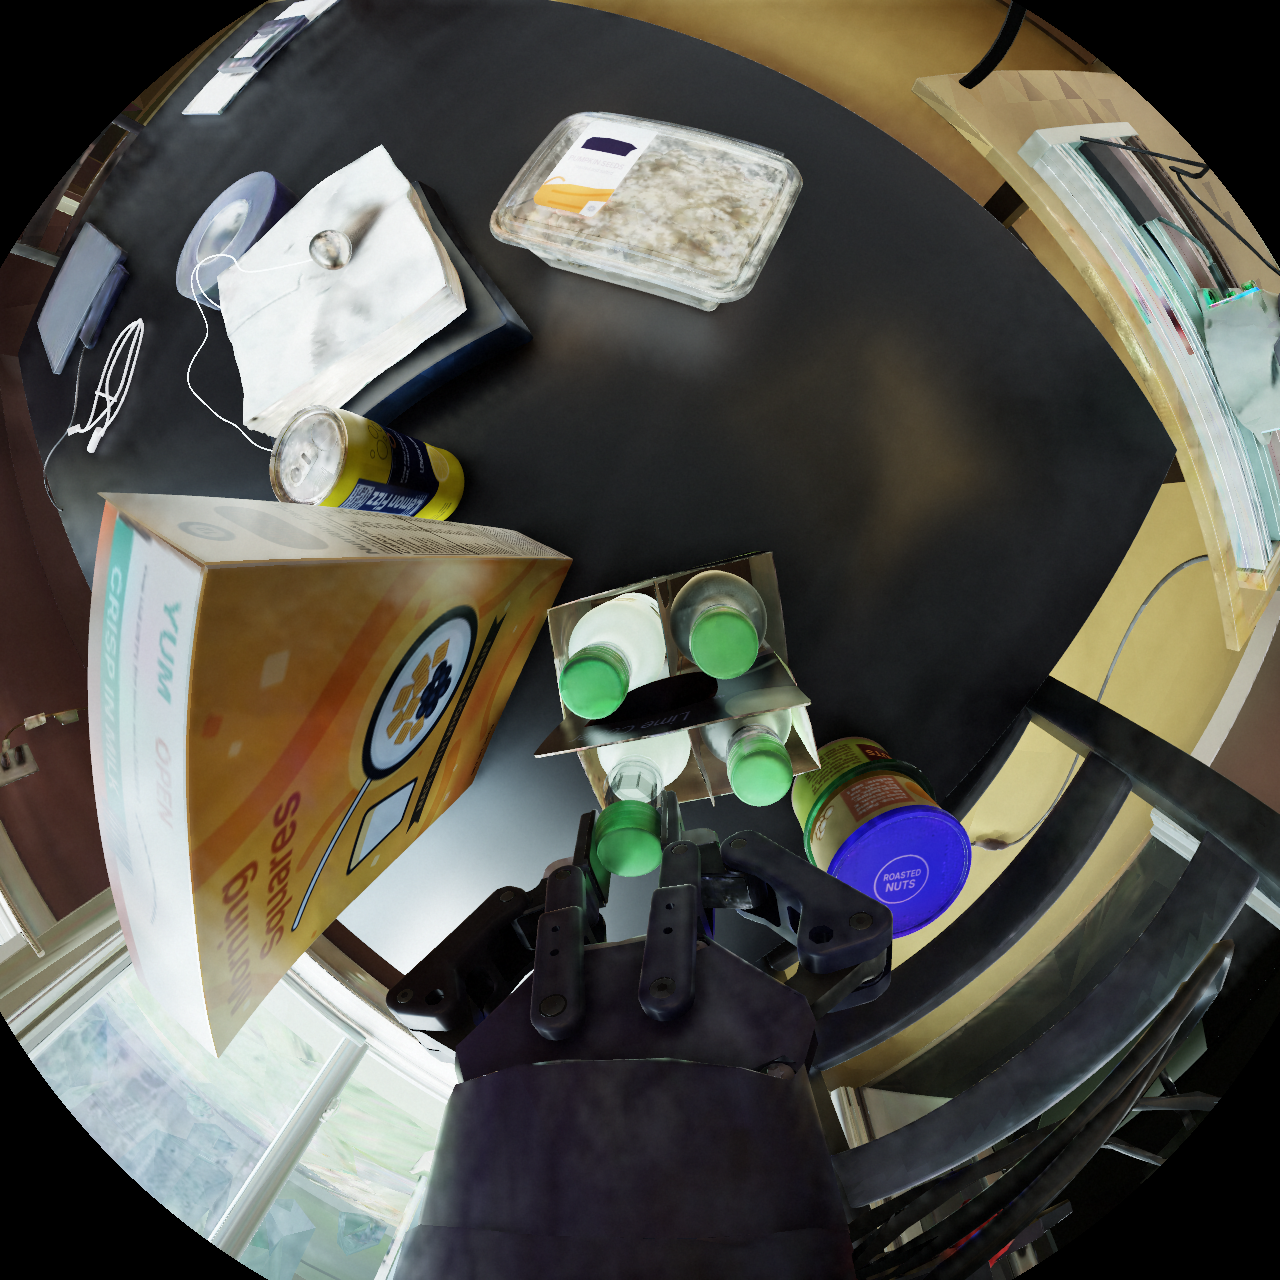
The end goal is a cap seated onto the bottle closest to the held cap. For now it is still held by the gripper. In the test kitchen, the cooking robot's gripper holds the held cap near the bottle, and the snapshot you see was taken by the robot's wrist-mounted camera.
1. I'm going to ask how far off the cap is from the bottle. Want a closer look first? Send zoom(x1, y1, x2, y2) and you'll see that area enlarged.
zoom(550, 740, 680, 870)
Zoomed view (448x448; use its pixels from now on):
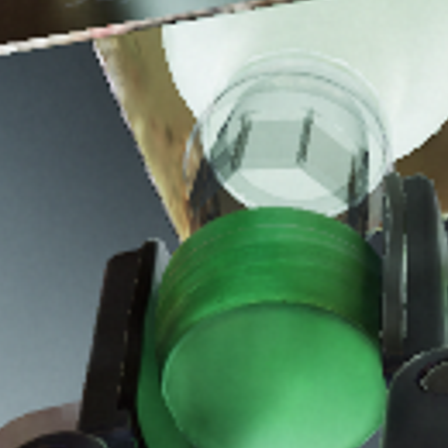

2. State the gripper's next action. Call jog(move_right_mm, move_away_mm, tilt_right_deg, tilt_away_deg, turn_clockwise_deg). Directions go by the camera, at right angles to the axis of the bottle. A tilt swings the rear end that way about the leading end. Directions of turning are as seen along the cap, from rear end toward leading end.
jog(-1.3, -3.9, -8, -4, 0)
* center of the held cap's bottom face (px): [274, 293]
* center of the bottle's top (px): [274, 235]
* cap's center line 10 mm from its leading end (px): [276, 347]
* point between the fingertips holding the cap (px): [281, 280]
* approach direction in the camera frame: [0.08, -0.16, 0.98]
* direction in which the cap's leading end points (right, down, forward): [-0.04, -0.26, 0.96]
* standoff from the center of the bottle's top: 6 mm
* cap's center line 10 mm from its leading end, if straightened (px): [265, 339]
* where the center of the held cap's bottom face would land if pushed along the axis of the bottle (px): [280, 266]
